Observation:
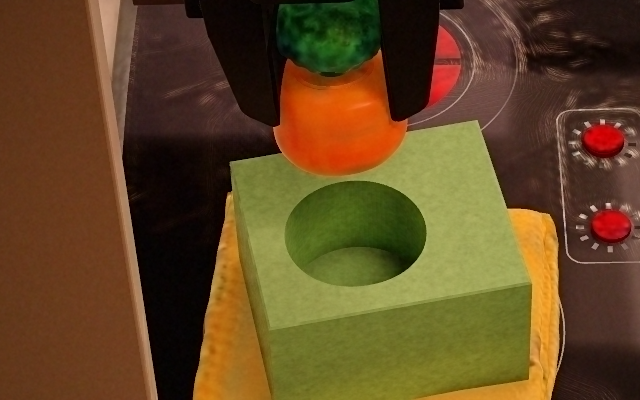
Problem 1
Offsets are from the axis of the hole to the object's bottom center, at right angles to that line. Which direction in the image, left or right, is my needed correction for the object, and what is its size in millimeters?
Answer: Right, 2 mm

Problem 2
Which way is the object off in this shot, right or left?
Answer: It's off to the left.

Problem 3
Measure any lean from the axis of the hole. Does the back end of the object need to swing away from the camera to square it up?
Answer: No

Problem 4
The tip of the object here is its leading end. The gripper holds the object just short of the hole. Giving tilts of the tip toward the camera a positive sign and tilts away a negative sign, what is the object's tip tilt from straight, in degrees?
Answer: +10°

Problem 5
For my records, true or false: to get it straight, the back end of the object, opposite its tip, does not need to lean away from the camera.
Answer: True

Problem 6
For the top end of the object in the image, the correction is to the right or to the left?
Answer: right

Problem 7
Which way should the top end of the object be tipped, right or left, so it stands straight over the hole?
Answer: It should be tipped right.

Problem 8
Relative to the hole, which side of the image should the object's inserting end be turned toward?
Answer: Left

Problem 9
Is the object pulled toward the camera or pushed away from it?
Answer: pushed

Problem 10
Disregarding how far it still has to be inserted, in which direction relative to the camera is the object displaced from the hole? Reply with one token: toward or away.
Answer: away
